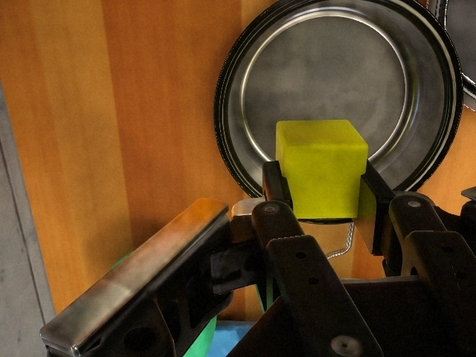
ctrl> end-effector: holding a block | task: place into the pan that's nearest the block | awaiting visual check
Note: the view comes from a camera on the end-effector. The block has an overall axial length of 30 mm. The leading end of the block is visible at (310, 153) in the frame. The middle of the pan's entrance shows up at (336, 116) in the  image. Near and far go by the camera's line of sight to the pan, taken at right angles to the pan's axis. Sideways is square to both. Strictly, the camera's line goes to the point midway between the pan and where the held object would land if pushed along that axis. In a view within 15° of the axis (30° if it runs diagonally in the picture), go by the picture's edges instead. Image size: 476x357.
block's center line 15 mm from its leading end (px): (316, 167)
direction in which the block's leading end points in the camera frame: [-0.01, -0.42, 0.91]
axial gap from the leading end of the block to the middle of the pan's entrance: 2 mm
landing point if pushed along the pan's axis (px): (309, 151)
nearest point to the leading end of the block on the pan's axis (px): (338, 118)

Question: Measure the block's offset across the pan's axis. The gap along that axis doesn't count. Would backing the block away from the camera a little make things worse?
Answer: Yes

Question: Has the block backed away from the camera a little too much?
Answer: Yes

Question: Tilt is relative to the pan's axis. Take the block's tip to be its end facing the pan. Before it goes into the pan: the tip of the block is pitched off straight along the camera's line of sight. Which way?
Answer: Toward the lens

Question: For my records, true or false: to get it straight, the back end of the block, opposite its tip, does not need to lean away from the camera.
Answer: True
